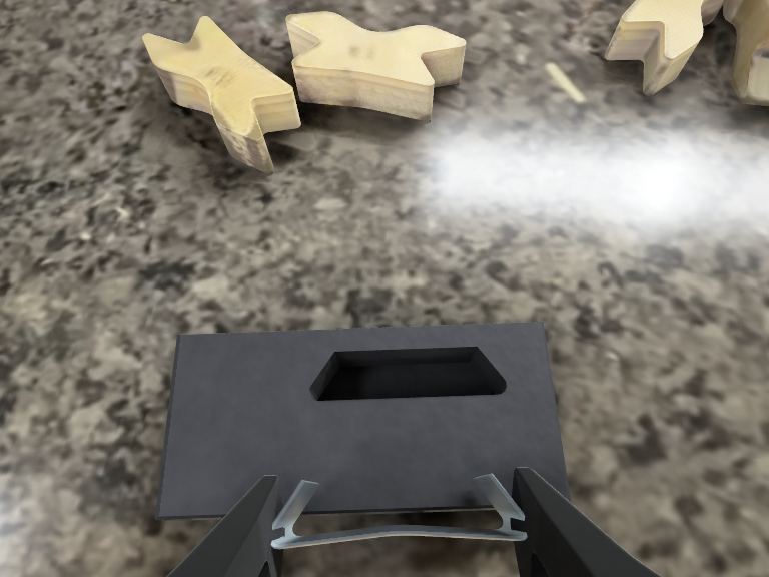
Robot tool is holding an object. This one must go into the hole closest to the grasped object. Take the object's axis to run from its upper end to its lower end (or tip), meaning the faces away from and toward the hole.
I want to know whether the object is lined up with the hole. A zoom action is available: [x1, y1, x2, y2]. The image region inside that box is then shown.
[140, 127, 590, 577]
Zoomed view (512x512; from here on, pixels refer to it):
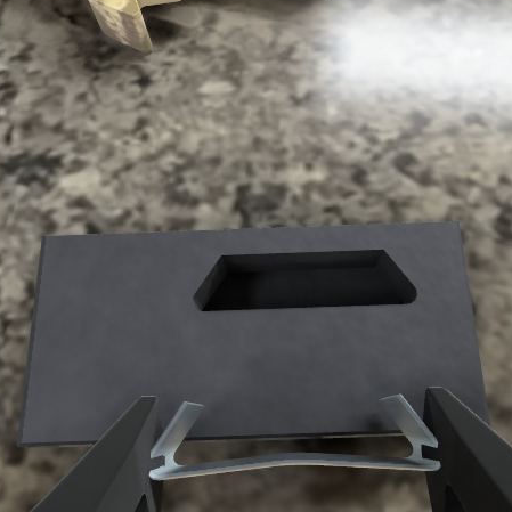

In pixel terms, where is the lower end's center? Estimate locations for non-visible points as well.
(292, 433)

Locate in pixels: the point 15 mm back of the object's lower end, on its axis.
(293, 434)

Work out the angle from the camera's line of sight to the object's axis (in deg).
1

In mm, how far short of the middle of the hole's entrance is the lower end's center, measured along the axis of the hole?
Can't tell exactly from nearly end-on: roughly 0 to 5 mm. A look from the side would settle it.

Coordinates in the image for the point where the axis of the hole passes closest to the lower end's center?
(304, 276)

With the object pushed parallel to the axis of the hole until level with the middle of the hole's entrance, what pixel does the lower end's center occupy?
(292, 433)

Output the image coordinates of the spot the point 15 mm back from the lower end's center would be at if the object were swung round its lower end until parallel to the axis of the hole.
(292, 430)

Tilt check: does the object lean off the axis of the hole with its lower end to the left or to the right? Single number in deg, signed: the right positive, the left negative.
0

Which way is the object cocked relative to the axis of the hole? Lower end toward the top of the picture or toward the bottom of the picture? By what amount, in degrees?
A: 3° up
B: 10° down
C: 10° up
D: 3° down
A

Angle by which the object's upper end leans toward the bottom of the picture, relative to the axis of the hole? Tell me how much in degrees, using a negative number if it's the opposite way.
+3

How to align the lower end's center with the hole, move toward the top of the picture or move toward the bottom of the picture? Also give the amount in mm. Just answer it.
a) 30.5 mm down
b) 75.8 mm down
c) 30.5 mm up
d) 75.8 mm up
c

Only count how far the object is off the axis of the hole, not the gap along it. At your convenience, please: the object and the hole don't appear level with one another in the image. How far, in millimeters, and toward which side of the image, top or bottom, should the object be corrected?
Toward the top, 30.5 mm
